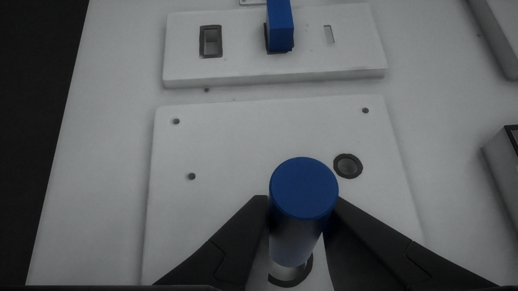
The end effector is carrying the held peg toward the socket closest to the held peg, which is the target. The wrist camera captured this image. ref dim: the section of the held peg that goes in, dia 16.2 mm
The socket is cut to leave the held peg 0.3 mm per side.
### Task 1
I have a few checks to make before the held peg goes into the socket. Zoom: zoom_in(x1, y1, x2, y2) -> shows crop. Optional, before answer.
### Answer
zoom_in(210, 150, 350, 290)
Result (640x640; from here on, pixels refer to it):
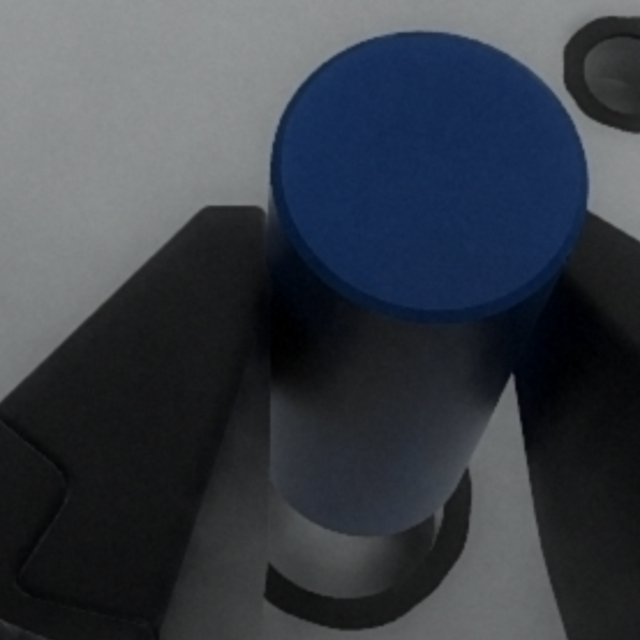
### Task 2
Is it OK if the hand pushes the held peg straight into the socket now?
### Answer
Yes. It's lined up and straight, so guide it straight in.
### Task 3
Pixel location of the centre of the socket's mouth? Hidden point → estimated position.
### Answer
(343, 493)
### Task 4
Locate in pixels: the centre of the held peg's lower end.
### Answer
(362, 428)
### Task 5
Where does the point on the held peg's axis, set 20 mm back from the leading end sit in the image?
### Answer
(383, 346)
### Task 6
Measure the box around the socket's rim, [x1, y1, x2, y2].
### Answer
[242, 394, 443, 598]
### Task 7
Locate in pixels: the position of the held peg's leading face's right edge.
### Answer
(470, 428)
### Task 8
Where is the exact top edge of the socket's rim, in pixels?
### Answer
(339, 393)
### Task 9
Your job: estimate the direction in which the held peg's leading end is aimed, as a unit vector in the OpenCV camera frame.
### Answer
[0.00, 0.49, 0.87]
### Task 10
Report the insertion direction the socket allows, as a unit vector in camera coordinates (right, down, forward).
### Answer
[0.00, 0.50, 0.87]
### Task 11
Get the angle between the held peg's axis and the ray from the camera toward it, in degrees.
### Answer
15.6
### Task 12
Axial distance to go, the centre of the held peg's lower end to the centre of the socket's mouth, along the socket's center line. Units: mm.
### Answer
Hard to tell from nearly end-on: roughly 15 to 32 mm. A look from the side would settle it.
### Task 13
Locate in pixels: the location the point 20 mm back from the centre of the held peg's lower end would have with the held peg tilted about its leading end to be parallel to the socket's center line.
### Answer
(382, 345)
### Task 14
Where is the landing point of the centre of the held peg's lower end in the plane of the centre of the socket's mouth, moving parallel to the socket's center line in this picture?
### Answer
(348, 490)
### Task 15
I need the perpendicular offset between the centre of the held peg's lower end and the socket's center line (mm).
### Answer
0.5
